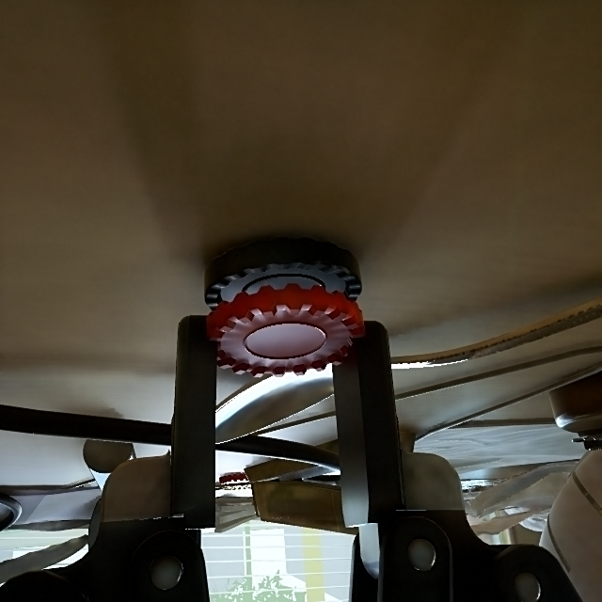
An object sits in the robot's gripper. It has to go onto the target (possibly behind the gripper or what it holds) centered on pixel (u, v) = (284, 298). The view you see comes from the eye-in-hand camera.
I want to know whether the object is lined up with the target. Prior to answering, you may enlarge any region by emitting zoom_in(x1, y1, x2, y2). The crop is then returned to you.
zoom_in(100, 140, 390, 430)
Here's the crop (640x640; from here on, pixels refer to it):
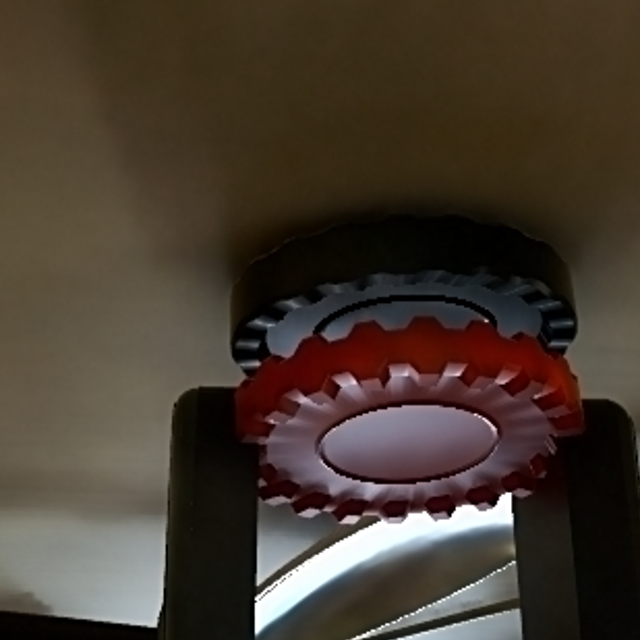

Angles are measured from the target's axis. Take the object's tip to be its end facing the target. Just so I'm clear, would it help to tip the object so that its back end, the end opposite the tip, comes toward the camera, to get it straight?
No

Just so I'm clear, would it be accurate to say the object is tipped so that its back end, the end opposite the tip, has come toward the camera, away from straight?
Yes

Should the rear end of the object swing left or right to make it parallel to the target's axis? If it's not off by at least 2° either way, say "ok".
ok

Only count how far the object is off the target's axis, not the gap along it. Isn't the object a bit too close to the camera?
No

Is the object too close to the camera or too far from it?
Too far
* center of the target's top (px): [406, 350]
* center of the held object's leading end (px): [405, 405]
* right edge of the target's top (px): [579, 338]
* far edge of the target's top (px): [410, 411]
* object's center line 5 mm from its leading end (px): [409, 454]
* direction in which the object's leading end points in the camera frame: [-0.09, -0.87, 0.49]
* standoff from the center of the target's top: 5 mm
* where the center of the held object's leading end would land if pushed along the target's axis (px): [402, 358]
